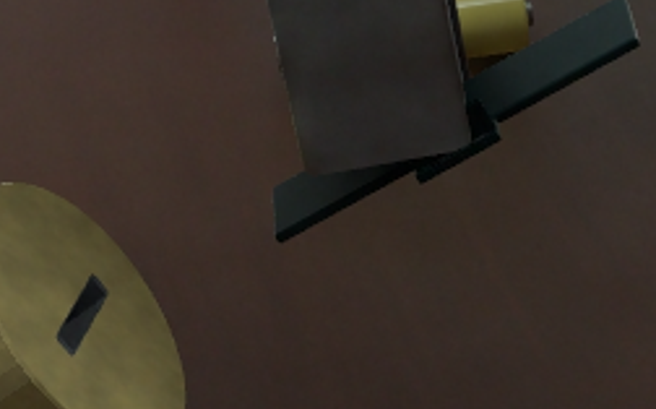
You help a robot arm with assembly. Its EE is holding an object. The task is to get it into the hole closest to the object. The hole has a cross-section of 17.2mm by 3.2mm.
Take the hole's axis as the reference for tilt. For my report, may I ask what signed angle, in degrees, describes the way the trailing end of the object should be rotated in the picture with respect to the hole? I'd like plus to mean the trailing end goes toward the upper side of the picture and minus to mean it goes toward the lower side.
+5°
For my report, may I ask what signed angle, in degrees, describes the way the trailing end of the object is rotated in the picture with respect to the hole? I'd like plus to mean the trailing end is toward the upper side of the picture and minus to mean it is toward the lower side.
-5°
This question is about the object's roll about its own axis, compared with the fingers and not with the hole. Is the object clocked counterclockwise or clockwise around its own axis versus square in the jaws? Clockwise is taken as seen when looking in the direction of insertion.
counterclockwise
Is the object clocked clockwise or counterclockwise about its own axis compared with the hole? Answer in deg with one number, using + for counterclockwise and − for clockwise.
7
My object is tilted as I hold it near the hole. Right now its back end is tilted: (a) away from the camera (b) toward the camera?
a
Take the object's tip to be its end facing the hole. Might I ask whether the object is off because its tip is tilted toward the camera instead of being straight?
Yes
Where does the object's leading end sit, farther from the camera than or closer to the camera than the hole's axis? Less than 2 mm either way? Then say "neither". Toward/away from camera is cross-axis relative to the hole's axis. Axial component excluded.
farther
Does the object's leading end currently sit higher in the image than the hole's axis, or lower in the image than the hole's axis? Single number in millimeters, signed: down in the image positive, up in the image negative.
4
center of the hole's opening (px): [82, 314]
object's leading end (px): [275, 216]
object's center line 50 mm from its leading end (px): [608, 32]
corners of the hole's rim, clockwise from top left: [91, 277], [106, 295], [73, 352], [58, 334]
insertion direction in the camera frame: [-0.75, 0.52, 0.42]
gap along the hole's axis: 29 mm
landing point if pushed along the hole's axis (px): [112, 326]
